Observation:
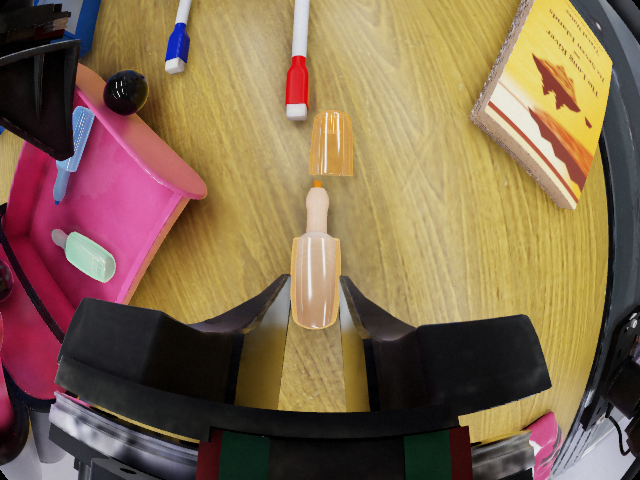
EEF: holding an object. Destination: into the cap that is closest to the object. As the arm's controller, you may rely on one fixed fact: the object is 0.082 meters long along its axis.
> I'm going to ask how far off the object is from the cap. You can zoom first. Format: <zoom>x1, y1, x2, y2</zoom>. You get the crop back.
<zoom>270, 160, 370, 260</zoom>
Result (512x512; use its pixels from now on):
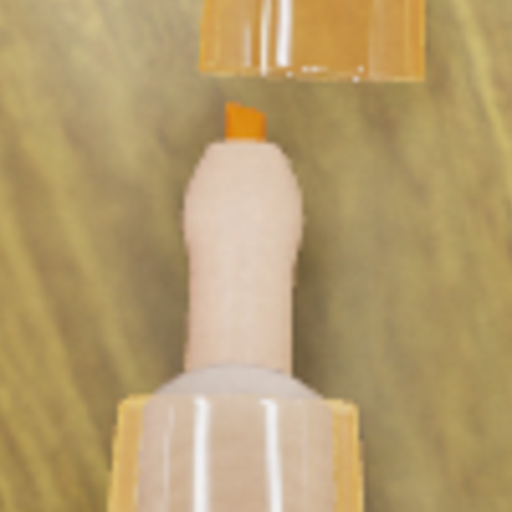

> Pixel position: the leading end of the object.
(245, 103)

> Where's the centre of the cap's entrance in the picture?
(310, 75)

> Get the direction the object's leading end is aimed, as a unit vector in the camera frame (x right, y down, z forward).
[0.02, -0.99, 0.11]

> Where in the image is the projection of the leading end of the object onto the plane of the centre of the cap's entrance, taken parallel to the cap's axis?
(246, 72)

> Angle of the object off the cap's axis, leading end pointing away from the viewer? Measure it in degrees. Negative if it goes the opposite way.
17

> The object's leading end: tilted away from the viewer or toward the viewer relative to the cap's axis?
away

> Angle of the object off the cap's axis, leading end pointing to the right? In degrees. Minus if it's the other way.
-1
